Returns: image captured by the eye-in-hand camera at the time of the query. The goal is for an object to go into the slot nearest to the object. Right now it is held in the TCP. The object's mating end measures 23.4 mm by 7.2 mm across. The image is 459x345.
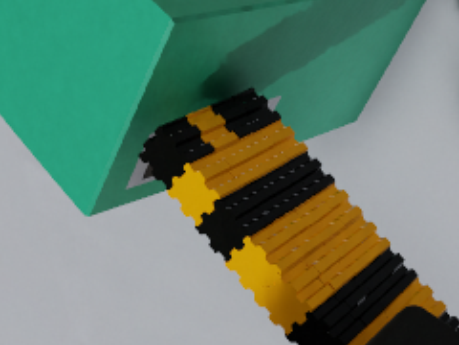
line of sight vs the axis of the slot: 66 degrees
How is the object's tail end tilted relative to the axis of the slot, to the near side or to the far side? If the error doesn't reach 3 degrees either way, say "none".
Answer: far side
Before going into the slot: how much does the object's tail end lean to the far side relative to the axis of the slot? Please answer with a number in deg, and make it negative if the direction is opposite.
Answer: 13
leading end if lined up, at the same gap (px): (217, 149)
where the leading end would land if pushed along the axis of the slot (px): (186, 107)
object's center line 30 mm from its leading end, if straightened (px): (342, 256)
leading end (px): (197, 117)
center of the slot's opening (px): (207, 140)
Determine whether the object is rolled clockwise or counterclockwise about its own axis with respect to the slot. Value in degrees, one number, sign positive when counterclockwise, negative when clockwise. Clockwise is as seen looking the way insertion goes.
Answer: -1
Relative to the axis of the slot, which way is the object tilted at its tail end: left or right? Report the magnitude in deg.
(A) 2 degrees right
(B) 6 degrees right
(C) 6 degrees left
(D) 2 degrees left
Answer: C
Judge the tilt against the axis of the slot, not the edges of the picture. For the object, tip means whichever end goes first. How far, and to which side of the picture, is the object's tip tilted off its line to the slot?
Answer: 6° to the right
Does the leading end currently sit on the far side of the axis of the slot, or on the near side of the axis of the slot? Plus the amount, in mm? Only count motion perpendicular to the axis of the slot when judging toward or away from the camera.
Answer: near side, 13 mm
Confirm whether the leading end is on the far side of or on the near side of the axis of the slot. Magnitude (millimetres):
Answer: near side, 13 mm
